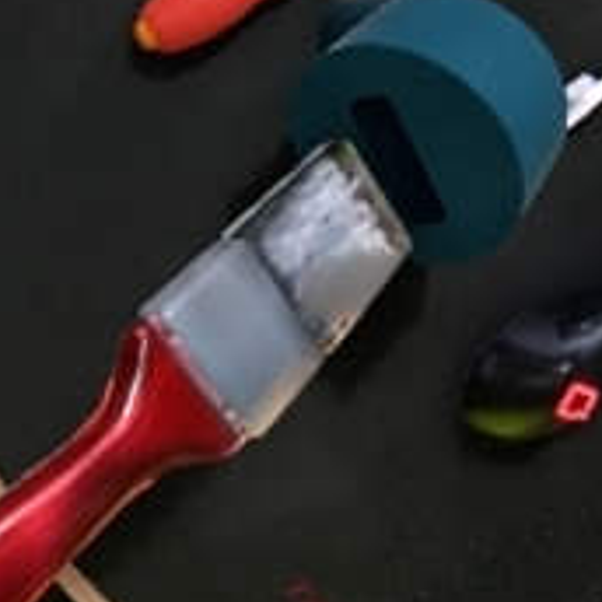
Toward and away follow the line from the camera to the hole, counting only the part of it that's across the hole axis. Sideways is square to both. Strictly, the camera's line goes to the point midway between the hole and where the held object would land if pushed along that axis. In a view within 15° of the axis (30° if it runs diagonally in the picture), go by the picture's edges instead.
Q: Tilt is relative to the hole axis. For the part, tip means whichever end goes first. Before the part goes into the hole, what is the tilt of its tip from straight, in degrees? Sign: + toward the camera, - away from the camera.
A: -2°
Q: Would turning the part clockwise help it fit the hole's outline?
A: Yes.
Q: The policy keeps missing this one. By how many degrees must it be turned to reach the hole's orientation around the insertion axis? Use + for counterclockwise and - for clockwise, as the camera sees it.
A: -6°
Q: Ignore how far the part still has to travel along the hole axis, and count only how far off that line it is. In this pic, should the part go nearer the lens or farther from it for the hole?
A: Nearer
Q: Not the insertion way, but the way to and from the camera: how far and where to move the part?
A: 9.7 mm closer to the camera
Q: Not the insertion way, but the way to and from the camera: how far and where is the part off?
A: 9.7 mm too far from the camera
